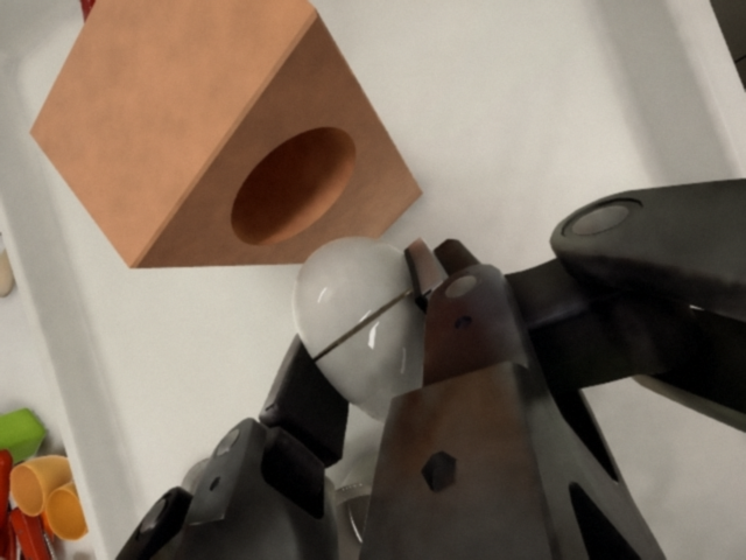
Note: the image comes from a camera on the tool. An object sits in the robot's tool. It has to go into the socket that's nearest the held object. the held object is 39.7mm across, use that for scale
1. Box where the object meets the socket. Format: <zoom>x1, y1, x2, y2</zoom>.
<zoom>120, 10, 520, 410</zoom>
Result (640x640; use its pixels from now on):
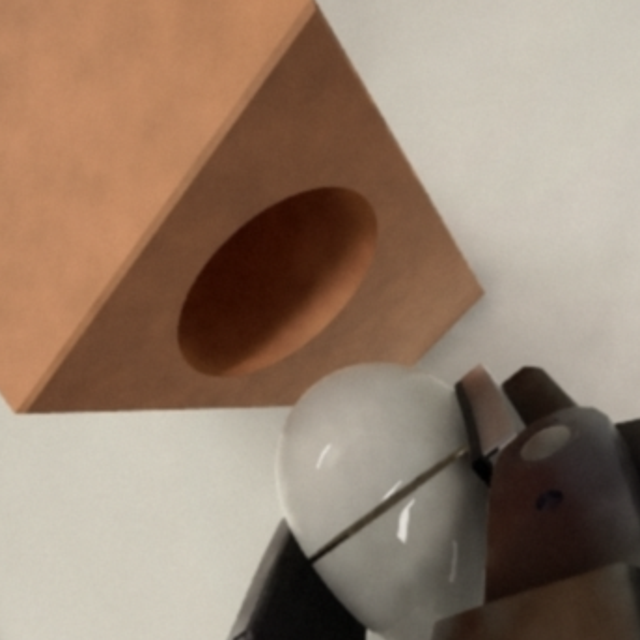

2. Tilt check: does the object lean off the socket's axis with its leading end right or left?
Right

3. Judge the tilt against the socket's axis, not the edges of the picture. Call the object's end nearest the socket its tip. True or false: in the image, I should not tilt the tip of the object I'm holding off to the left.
False

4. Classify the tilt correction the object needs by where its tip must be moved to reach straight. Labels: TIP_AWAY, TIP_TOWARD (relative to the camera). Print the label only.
TIP_AWAY

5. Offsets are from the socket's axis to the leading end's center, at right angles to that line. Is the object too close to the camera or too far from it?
Too far

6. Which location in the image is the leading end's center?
(321, 383)

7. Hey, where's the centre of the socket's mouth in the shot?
(287, 294)

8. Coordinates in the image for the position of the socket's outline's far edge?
(318, 333)

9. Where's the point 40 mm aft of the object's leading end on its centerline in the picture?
(448, 559)

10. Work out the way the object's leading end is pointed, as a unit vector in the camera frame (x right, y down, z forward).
[-0.59, -0.80, 0.10]

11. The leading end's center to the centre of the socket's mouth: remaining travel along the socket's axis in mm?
12.3 mm

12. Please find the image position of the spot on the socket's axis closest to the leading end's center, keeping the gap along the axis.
(333, 345)

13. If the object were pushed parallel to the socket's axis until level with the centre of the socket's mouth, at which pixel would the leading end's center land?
(281, 337)

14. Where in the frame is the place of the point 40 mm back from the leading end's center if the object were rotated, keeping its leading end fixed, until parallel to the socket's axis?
(465, 547)

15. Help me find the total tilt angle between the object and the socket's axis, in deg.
6°
